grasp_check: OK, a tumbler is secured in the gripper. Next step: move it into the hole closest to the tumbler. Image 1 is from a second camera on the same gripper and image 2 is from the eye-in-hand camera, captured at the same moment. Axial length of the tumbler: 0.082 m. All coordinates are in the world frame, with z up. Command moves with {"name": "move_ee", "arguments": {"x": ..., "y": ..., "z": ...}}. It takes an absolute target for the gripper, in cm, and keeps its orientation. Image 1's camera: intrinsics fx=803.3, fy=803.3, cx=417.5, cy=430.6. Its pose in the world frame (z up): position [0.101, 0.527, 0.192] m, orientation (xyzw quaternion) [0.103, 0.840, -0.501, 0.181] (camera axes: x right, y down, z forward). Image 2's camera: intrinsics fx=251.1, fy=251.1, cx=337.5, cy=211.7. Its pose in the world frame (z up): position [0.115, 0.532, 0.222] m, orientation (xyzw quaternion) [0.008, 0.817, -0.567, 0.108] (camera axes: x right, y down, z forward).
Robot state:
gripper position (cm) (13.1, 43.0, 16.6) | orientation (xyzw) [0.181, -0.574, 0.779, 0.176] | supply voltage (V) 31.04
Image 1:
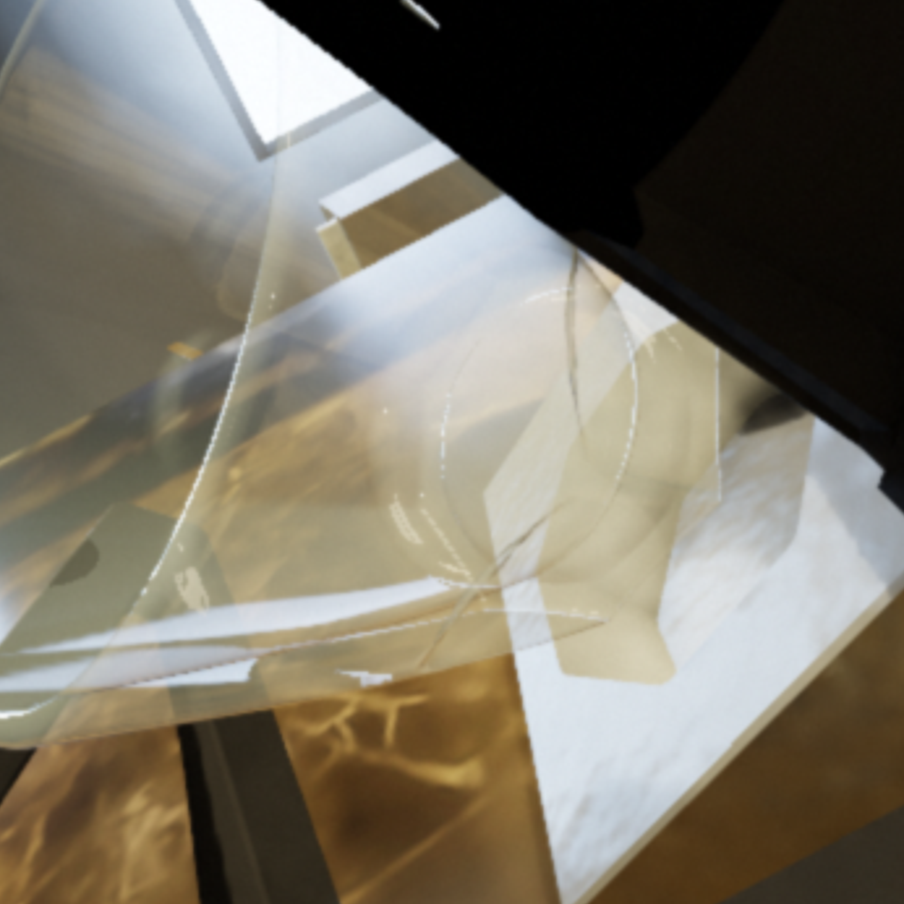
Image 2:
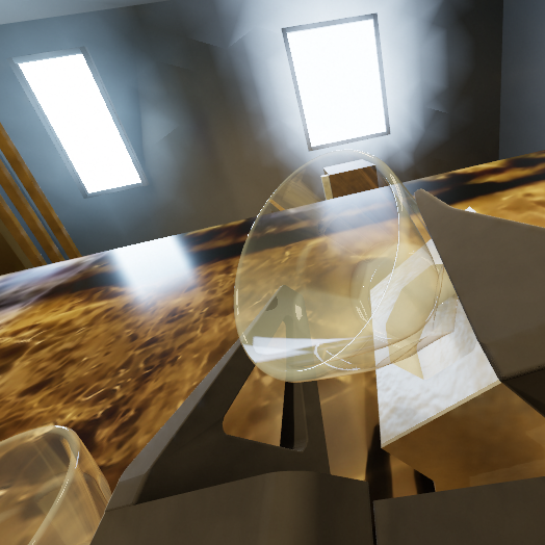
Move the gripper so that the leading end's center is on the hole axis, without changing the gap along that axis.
{"name": "move_ee", "arguments": {"x": 13.1, "y": 43.0, "z": 16.6}}
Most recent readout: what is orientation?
[0.181, -0.574, 0.779, 0.176]
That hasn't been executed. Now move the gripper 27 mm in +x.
{"name": "move_ee", "arguments": {"x": 15.8, "y": 43.0, "z": 16.6}}
